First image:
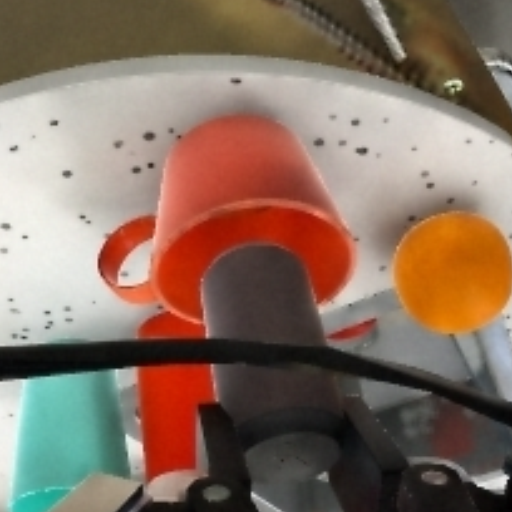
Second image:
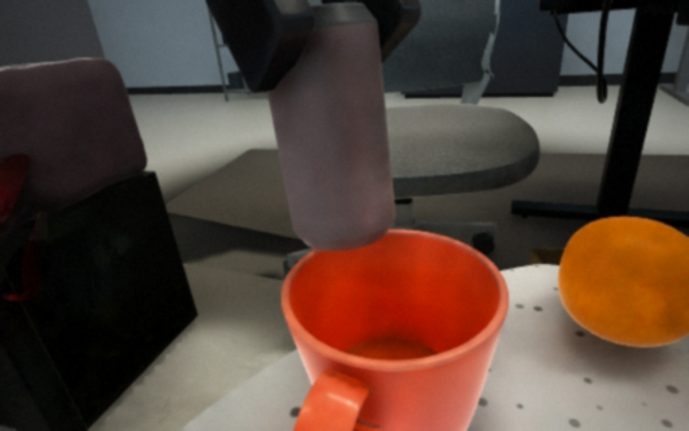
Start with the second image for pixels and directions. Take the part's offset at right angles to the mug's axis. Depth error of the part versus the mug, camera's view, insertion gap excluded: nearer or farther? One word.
farther

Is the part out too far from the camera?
Yes

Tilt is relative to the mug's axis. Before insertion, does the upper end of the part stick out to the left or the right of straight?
left

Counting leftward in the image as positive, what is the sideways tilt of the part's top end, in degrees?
3°

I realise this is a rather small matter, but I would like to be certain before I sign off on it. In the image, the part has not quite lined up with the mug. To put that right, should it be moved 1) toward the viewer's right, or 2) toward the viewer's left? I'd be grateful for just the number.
1

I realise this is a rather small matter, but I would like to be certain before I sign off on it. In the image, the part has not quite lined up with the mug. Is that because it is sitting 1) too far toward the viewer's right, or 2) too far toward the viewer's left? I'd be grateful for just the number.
2

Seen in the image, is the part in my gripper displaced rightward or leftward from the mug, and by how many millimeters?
Leftward, 11.3 mm

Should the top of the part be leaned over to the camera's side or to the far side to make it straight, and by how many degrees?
To the camera's side, 5 degrees.
